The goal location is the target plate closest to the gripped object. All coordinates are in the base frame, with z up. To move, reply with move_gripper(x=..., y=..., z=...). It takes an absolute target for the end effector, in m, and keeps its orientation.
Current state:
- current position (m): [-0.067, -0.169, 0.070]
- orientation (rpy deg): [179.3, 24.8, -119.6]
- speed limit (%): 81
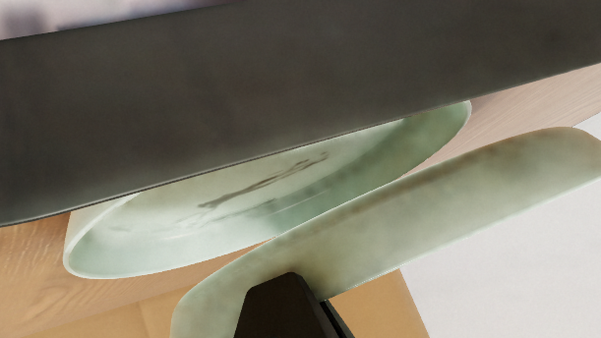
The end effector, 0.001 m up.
move_gripper(x=-0.067, y=-0.169, z=0.071)
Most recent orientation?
[179.3, 24.8, -119.6]
